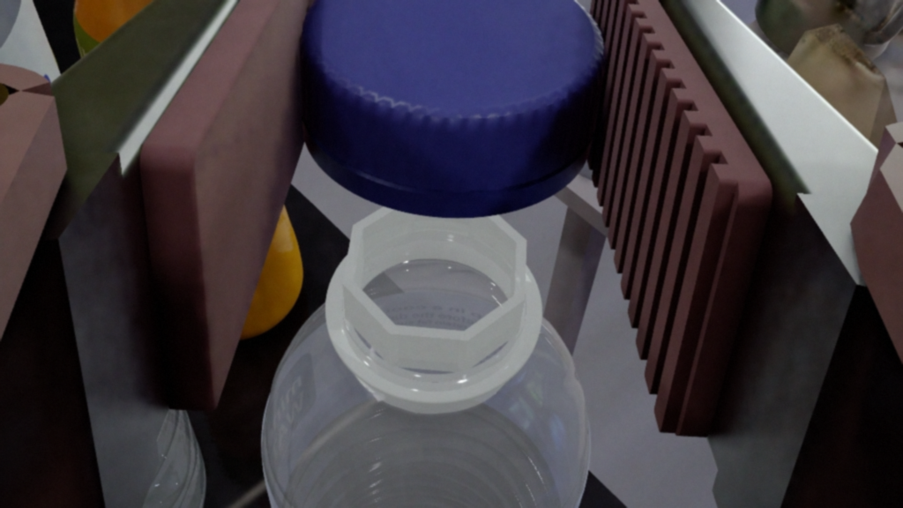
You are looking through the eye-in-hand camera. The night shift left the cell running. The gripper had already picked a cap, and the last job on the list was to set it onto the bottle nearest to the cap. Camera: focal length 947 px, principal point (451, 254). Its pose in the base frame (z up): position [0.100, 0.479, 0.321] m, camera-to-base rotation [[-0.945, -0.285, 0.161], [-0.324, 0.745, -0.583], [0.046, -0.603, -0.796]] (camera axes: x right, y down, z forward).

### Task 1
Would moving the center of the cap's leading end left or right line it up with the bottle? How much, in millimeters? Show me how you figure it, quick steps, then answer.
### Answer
Leading end at (447, 122), bottle at (436, 261)
Gap along the axis ≈ 29.7 mm
Pushed straight on, it lands at (438, 281)
Its miss has a component of 2.5 px right
Scale that way ≈ 7.44 px/mm
Offset = 2.5 / 7.44 = 0.3 mm
Final answer: 0.3 mm left
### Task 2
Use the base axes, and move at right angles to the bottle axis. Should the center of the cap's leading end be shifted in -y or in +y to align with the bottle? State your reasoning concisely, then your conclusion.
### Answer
Move right ≈ -0.3 mm, along [-0.96, -0.29, 0.00]
Move away from the camera ≈ 3.3 mm, along [0.29, -0.96, 0.00]
y: -0.3 × -0.29 + 3.3 × -0.96 = -3.1 mm
Final answer: -y
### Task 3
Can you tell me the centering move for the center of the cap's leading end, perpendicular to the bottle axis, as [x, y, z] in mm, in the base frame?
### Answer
[1.3, -3.1, 0.0]
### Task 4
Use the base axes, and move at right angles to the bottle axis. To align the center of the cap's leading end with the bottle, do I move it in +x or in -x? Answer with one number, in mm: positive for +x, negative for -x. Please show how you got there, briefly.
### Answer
Move right ≈ -0.3 mm, along [-0.96, -0.29, 0.00]
Move away from the camera ≈ 3.3 mm, along [0.29, -0.96, 0.00]
x: -0.3 × -0.96 + 3.3 × 0.29 = 1.2 mm
Final answer: 1.2
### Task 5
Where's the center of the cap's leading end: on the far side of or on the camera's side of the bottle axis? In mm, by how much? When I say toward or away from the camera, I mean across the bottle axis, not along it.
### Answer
3.3 mm to the camera's side
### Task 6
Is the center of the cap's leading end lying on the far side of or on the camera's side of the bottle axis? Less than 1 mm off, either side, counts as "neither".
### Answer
Camera's side
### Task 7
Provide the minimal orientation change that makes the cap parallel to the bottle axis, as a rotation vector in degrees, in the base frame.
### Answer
[-9, -2, 0]
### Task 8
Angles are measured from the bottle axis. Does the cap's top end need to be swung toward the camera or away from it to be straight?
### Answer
The top end needs to be swung toward the camera.
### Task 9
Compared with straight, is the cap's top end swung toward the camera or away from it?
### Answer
The top end is swung away from the camera.
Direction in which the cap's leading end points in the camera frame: [-0.06, 0.72, 0.69]
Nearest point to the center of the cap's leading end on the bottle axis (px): (445, 101)
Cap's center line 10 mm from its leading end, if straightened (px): (451, 51)
